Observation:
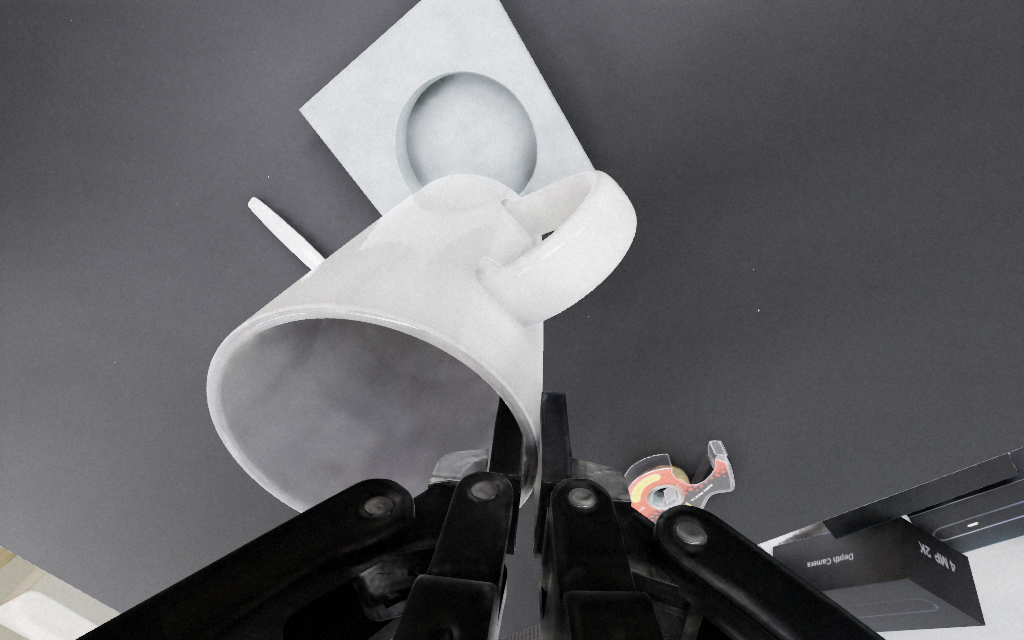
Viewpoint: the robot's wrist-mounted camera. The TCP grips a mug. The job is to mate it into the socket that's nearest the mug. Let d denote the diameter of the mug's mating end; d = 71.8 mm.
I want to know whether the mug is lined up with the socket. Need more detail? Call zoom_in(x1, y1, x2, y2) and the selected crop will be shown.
zoom_in(140, 30, 720, 610)
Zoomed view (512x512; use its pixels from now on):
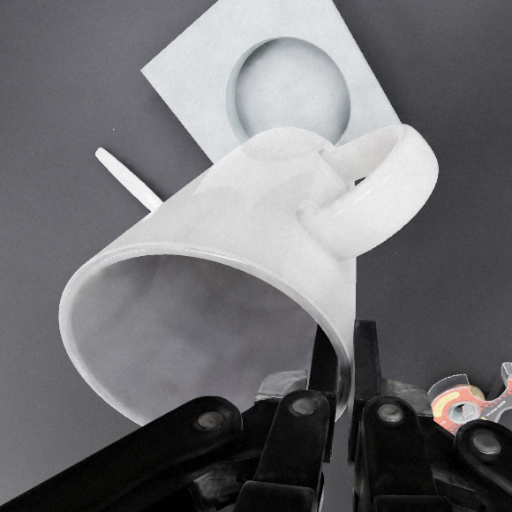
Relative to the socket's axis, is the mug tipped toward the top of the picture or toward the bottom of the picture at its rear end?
down
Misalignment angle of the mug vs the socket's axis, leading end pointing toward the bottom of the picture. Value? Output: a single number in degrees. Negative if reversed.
-5
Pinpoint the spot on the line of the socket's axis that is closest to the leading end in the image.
(276, 117)
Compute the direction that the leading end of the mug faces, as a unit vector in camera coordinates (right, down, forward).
[0.13, -0.54, 0.83]
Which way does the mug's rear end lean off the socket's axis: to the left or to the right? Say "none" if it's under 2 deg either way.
left
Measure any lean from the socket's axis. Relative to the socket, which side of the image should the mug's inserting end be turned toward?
Left
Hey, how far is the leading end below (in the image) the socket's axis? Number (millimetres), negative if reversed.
38
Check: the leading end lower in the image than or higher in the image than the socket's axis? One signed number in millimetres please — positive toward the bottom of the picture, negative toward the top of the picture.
38
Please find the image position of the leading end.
(293, 189)
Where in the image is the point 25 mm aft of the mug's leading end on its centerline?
(283, 209)
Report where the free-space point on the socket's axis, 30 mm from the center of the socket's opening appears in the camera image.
(277, 116)
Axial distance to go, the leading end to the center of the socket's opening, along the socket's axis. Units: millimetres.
Hard to tell when looking along the axis: probably 23 to 49 mm. A look from the side would settle it.
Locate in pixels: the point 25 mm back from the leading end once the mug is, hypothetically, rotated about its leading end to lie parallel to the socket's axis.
(285, 205)
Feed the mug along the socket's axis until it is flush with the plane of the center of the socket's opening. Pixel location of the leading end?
(301, 171)
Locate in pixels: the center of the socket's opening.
(287, 108)
